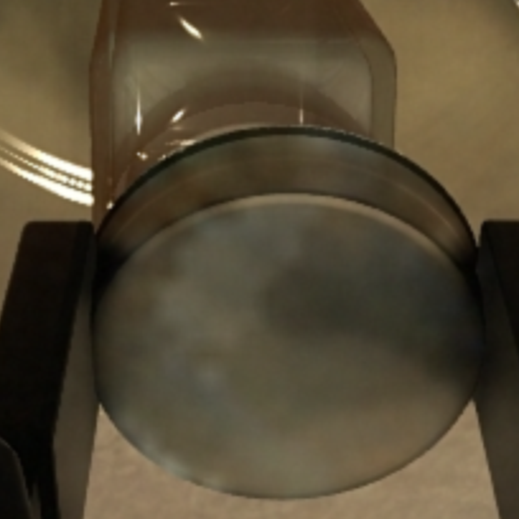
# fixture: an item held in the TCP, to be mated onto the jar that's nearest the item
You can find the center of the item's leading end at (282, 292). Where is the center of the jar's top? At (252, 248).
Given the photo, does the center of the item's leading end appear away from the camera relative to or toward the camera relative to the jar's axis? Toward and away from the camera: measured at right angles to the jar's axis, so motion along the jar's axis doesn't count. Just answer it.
Toward

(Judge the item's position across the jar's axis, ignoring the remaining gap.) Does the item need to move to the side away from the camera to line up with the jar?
Yes

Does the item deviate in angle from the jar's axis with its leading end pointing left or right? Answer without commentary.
Right

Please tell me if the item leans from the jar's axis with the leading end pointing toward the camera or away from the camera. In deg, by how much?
15 degrees toward

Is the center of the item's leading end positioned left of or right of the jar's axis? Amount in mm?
2.5 mm right

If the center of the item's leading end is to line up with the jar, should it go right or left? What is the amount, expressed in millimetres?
2.5 mm left

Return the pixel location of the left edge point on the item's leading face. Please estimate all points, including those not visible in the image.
(87, 317)

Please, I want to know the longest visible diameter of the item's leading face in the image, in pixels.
398

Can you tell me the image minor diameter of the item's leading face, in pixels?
317

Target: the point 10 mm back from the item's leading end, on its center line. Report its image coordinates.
(285, 350)

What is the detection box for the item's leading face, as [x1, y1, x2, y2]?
[83, 121, 480, 440]

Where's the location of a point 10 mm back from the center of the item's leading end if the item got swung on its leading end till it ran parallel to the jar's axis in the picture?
(289, 327)

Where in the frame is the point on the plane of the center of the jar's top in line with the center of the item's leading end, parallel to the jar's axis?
(269, 231)

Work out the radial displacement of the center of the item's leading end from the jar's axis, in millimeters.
3.1
